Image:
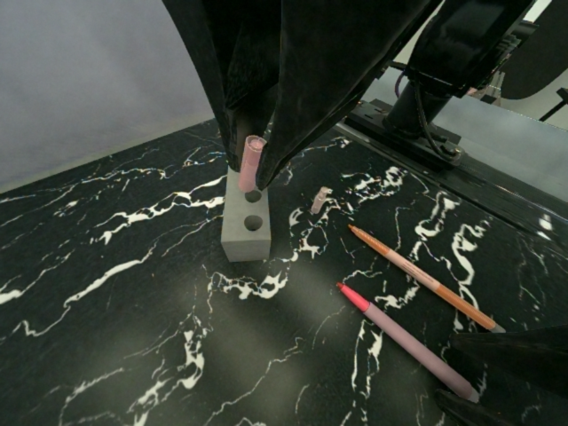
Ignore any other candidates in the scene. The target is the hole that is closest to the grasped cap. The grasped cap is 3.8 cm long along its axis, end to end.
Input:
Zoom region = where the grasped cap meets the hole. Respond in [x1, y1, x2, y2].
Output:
[180, 100, 290, 210]
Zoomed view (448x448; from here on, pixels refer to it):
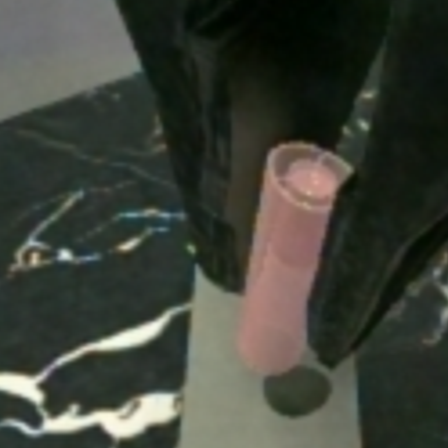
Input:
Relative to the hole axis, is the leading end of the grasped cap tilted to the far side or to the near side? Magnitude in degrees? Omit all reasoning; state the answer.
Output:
7 degrees to the far side
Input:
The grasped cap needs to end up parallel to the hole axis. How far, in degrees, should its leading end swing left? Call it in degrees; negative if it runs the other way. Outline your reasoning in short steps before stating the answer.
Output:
Leading end at [269, 347]
30 mm back along its center line: [301, 223]
If it were straight, that would be at [255, 203]
The difference has a component of 44.6 px right
At about 7.09 px/mm, that's 44.6 / 7.09 = 6.3 mm
Its top leans asin(6.3 / 30) = 12° that way, so its leading end points left
Answer: -12
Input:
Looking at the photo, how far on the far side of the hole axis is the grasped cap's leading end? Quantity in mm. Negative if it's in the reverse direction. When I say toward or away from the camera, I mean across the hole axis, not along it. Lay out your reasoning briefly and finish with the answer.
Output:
Leading end at [269, 347], hole at [296, 389]
Gap along the axis ≈ 19.5 mm
Pushed straight in, it lands at [275, 414]
Its miss has a component of 23.5 px to the near side
Scale that way ≈ 3.82 px/mm
Offset = 23.5 / 3.82 = 6.2 mm
Answer: -6.2
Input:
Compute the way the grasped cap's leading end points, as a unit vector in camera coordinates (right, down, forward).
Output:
[-0.34, 0.47, 0.82]
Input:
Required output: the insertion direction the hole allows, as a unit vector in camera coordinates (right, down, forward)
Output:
[-0.12, 0.56, 0.82]
